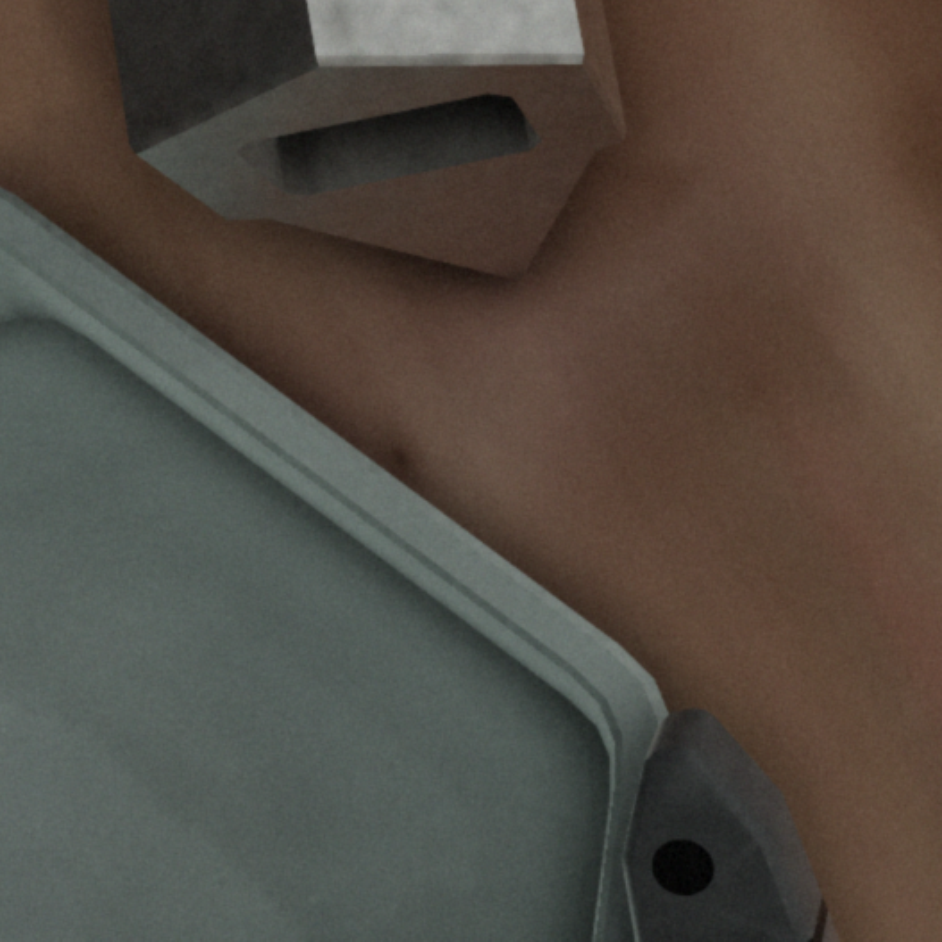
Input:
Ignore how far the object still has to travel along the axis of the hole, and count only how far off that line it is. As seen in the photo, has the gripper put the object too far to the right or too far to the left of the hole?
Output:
It has put it too far to the right.

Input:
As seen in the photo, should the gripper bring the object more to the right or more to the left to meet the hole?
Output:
It should bring it more to the left.

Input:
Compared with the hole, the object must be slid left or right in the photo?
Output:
Left

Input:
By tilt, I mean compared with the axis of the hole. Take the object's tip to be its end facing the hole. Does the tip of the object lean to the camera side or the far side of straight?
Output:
It leans to the camera side, by 24°.

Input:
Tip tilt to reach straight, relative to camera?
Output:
24° away from the camera.

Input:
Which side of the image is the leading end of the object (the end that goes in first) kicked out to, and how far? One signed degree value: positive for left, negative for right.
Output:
6°
